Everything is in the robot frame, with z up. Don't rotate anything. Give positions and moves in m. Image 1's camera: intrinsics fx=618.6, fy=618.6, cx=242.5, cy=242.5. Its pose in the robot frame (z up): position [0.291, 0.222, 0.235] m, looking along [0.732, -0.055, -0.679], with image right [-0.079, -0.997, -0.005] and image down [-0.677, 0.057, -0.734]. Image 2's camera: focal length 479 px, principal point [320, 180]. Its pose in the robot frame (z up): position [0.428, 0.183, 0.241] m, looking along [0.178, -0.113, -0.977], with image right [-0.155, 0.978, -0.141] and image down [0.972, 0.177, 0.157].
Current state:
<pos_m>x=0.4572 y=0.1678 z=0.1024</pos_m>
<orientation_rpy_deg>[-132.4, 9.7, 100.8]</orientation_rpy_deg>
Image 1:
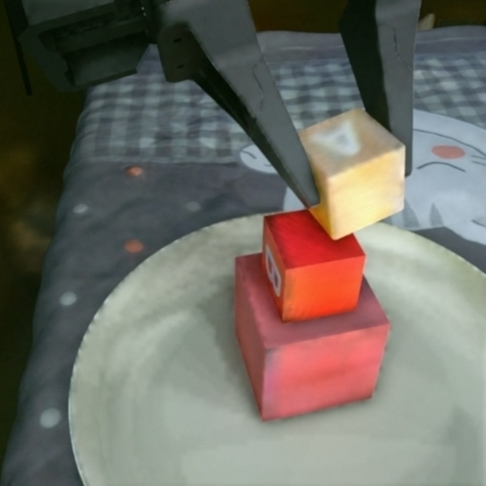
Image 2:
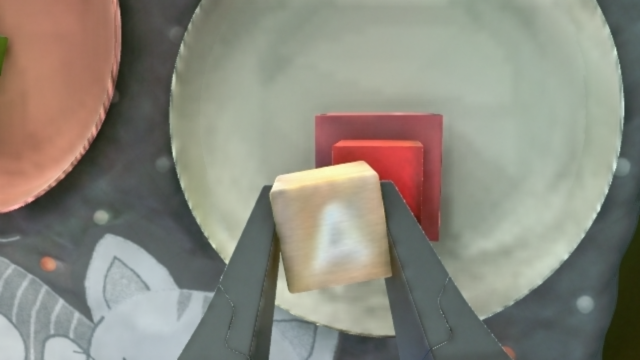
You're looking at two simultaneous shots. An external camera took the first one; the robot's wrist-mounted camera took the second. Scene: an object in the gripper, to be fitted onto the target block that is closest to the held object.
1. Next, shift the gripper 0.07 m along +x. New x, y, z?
x=0.5272 y=0.1678 z=0.1024

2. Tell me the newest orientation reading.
[-132.4, 9.7, 100.8]

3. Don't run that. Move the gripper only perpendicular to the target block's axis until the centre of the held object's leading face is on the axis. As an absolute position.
x=0.4489 y=0.1821 z=0.1024
